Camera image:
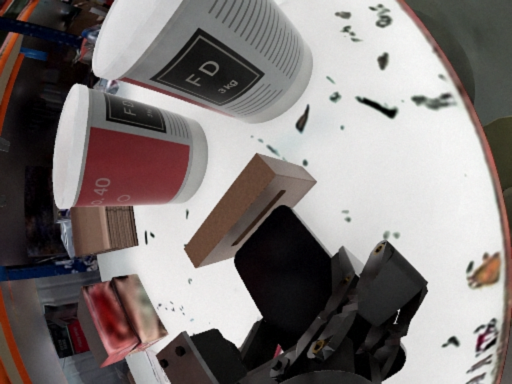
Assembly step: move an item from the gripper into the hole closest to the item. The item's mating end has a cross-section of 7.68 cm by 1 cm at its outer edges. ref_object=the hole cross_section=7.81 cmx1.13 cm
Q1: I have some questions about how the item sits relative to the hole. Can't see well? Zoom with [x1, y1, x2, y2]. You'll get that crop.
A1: [170, 90, 390, 310]
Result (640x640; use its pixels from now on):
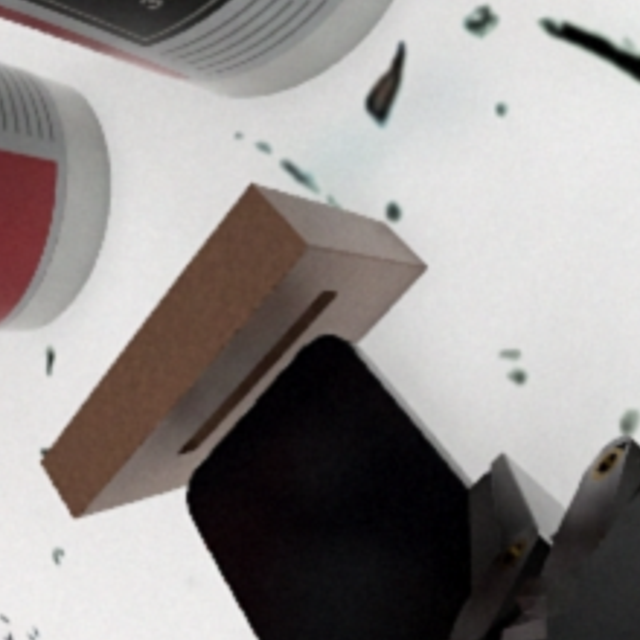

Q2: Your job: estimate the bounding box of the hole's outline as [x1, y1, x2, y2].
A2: [174, 290, 340, 456]

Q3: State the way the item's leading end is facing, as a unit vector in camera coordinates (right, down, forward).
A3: [-0.45, -0.61, 0.65]

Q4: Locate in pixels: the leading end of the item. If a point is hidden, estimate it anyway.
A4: (255, 411)

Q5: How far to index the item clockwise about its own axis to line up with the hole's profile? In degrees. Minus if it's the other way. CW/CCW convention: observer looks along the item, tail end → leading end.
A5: -5

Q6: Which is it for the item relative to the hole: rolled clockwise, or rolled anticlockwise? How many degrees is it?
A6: 5 degrees clockwise

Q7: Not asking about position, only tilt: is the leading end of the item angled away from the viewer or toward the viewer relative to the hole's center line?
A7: away

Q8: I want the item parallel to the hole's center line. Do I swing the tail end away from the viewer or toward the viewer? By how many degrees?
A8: 16 degrees away

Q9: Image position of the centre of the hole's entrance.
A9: (253, 379)

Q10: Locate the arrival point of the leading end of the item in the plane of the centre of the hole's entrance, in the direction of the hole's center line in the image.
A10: (238, 389)

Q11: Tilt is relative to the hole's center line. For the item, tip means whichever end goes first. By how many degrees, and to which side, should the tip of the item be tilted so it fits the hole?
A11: 4° to the left

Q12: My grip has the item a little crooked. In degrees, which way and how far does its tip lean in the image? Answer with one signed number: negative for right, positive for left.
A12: -4°

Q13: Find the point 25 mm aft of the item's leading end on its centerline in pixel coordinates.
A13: (294, 471)
